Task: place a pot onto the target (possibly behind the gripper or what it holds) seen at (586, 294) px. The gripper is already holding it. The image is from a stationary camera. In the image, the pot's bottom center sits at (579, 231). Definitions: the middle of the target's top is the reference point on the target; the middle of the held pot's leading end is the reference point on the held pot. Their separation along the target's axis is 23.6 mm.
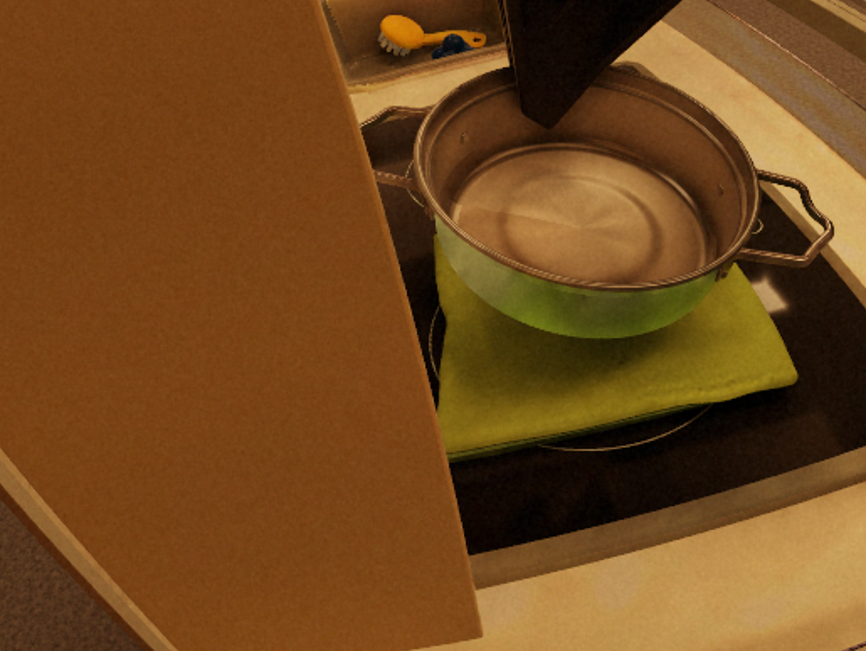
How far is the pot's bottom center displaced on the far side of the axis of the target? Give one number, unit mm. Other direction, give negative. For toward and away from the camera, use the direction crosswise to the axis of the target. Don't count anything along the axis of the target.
1.4
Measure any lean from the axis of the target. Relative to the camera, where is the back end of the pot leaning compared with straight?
Toward the camera
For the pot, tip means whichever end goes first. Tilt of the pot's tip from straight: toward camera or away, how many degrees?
Away, 9°
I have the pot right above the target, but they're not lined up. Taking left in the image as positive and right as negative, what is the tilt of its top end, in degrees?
-10°
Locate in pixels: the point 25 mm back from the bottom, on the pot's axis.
(588, 166)
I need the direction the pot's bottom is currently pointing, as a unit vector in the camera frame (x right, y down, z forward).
[0.21, 0.60, 0.77]
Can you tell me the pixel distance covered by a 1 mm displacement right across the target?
3.1
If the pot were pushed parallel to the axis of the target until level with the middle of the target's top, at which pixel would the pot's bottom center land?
(584, 291)
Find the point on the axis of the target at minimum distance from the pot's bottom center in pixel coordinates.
(582, 233)
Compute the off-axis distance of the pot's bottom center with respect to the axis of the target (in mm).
1.6 mm
